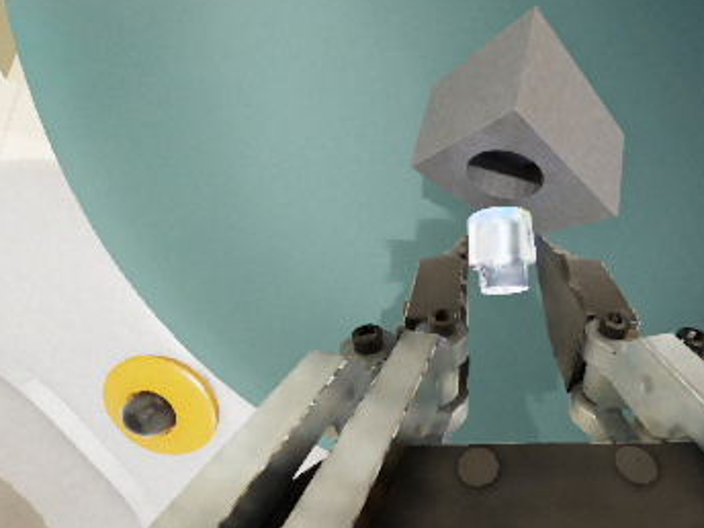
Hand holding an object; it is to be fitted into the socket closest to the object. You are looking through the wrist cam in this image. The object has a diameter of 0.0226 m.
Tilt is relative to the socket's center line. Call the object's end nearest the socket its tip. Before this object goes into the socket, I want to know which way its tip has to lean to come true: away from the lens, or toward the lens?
Away from the lens
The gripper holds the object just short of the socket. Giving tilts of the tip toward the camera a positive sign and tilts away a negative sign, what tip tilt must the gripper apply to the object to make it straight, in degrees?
-6.3°
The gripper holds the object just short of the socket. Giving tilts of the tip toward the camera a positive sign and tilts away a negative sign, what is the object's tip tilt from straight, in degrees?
+6.3°
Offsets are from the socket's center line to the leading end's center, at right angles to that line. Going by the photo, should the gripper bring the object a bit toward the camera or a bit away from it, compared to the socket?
A bit toward the camera, 3 mm.
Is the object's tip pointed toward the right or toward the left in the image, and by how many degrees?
Toward the left, 14.7°
